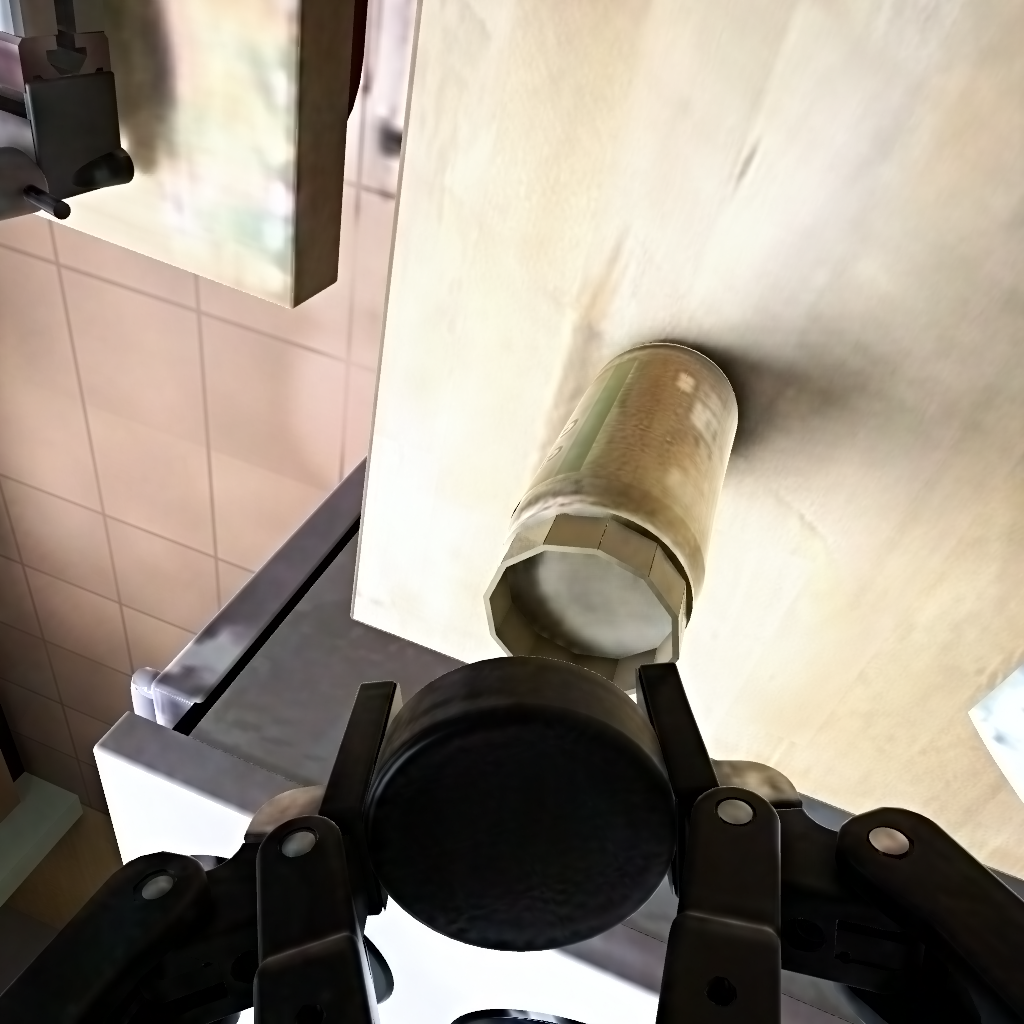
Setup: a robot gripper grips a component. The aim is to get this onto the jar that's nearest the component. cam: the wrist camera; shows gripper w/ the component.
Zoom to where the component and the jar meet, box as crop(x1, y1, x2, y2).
crop(350, 380, 830, 860)
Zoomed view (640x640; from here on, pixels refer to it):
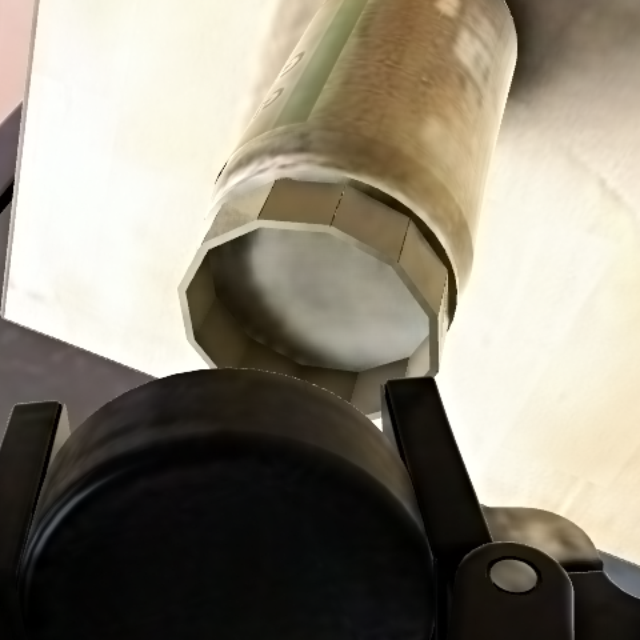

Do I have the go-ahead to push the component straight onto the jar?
Not yet. Tilt the component's tail end 14 deg to the left and 18 deg away from the viewer, pivoting on its leading end. Then push it straight on.

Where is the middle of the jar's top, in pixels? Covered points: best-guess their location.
[304, 329]

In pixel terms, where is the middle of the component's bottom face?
[227, 527]

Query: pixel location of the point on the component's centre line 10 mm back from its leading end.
[227, 583]

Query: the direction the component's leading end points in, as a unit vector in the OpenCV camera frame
[0.01, -0.35, 0.94]

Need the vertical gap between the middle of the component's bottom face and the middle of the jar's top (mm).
39.1

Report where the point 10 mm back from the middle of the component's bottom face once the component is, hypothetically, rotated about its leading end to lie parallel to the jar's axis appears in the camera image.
[202, 594]

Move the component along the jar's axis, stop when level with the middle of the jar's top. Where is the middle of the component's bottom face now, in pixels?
[301, 326]

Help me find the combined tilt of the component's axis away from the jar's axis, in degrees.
23
